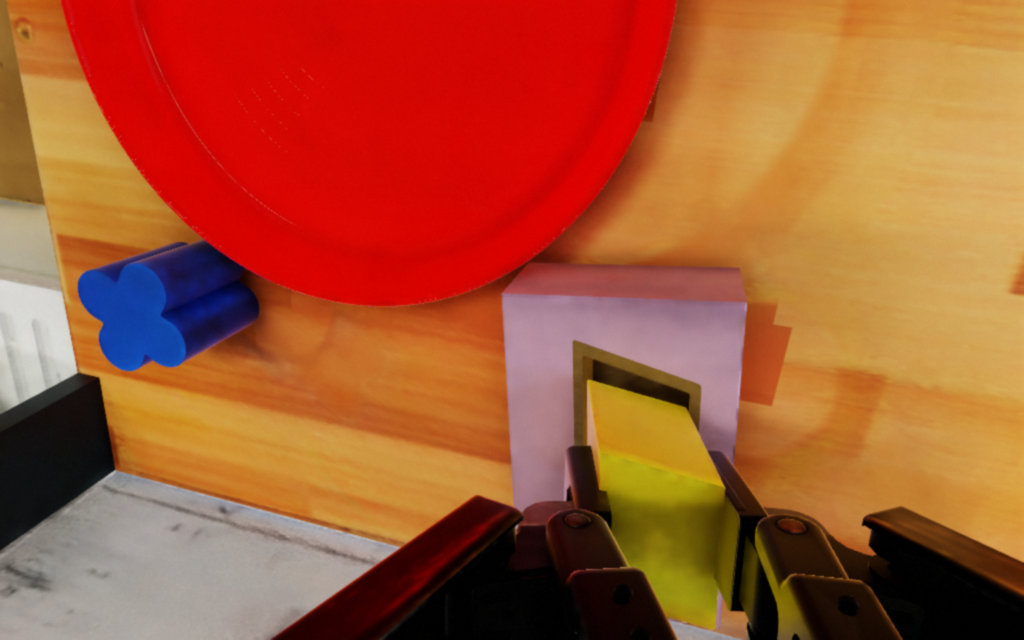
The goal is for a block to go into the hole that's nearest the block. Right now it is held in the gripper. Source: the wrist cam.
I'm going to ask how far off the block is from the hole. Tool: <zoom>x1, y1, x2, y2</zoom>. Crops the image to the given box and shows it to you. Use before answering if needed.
<zoom>400, 210, 770, 580</zoom>
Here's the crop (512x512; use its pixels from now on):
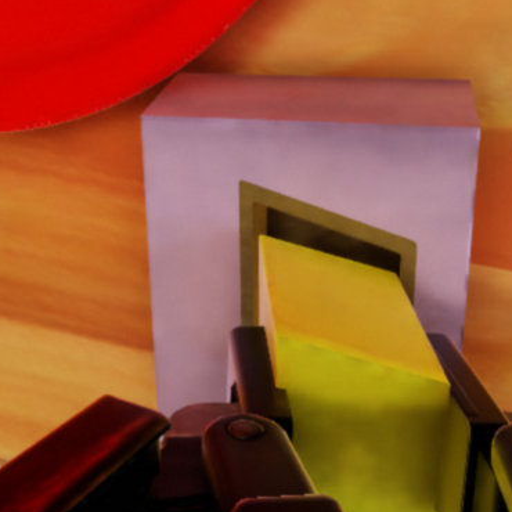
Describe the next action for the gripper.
Tilt the block's tail end 12.4 deg left and 4.0 deg away from the camera, pivoting on its leading end. Move the block 0.001 m left and 0.003 m toward the camera. Then slide it straight in.
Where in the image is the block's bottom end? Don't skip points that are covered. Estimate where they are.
[326, 339]
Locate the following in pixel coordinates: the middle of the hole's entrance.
[324, 316]
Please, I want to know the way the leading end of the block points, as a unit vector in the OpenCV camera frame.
[0.04, -0.31, 0.95]
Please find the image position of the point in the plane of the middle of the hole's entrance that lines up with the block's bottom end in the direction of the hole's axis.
[327, 329]
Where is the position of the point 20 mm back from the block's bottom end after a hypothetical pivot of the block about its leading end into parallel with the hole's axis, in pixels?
[316, 398]
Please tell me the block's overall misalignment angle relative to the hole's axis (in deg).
13.0
